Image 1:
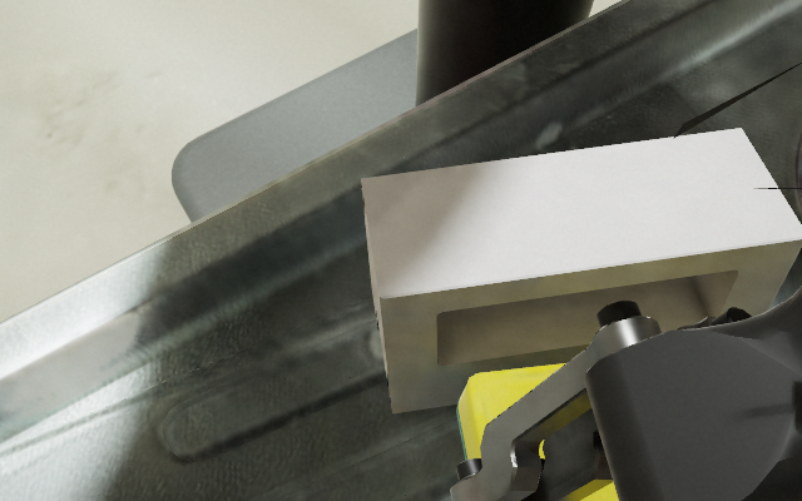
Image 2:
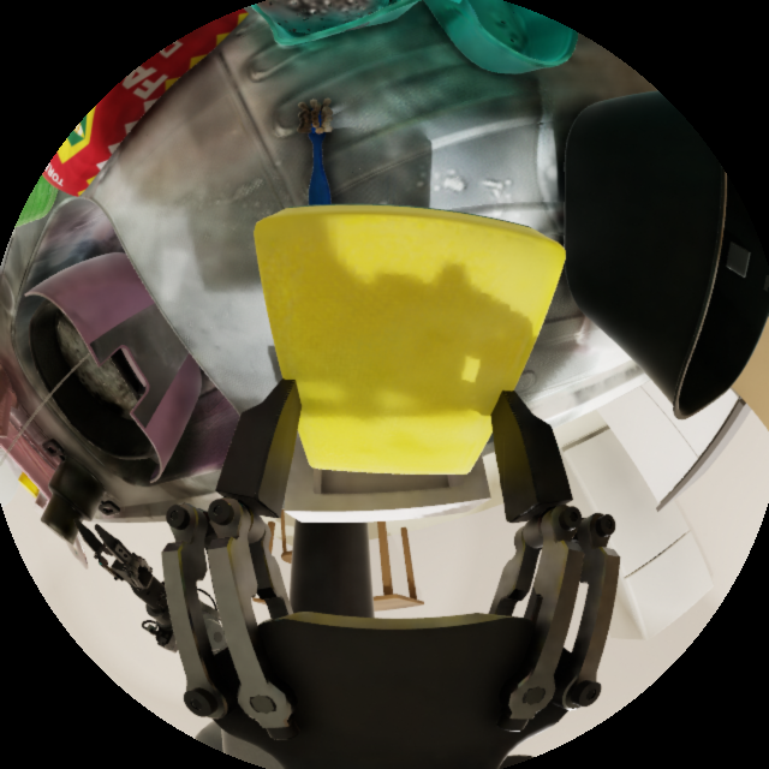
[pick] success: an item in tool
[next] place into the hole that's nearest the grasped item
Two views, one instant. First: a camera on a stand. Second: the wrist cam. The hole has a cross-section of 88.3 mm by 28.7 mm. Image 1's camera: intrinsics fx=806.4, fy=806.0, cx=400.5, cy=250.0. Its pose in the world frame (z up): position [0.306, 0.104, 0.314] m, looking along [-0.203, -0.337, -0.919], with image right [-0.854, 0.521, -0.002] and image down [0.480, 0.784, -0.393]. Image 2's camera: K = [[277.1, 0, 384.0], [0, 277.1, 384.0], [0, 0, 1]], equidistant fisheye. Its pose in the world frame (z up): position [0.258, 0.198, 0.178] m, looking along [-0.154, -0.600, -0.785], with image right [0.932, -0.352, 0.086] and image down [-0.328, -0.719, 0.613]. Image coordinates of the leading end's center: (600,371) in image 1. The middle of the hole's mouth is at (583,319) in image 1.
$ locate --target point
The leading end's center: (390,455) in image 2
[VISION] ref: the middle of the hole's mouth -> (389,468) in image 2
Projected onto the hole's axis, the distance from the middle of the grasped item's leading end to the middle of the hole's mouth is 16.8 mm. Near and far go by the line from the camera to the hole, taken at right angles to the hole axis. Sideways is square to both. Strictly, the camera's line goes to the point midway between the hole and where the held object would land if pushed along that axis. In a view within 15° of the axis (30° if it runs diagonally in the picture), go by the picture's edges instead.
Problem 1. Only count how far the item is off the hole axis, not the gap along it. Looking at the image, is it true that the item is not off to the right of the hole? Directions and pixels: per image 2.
Yes

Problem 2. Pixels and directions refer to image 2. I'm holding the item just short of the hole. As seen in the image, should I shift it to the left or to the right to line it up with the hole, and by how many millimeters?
To the right, 0.9 mm

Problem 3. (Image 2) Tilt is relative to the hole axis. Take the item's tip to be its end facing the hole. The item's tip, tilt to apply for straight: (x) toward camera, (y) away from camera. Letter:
y

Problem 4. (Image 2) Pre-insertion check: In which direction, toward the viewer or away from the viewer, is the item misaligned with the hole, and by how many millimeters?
Away from the viewer, 1.8 mm

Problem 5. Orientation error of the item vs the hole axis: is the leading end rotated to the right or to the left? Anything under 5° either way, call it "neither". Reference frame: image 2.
neither

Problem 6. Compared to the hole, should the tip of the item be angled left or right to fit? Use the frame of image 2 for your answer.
Left.

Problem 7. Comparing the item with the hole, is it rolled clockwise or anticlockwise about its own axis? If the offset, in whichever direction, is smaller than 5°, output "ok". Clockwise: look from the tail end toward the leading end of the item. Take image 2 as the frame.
Clockwise

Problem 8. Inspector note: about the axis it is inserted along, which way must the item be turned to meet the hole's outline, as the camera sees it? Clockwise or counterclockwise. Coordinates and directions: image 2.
counterclockwise
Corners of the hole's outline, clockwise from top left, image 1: (436,312), (740,269), (715,325), (437,366)
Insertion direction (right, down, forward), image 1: [-0.14, -0.76, 0.63]
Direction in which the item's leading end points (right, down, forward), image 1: [-0.15, -0.86, 0.48]
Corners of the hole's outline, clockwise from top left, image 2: (314,448), (456,442), (465,485), (312,494)
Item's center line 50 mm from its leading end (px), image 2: (398,388)
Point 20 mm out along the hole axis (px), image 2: (392,456)
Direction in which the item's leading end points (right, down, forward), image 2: [-0.04, 0.72, 0.69]
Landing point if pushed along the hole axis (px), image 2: (388,465)
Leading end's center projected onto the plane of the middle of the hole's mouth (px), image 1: (583,323)
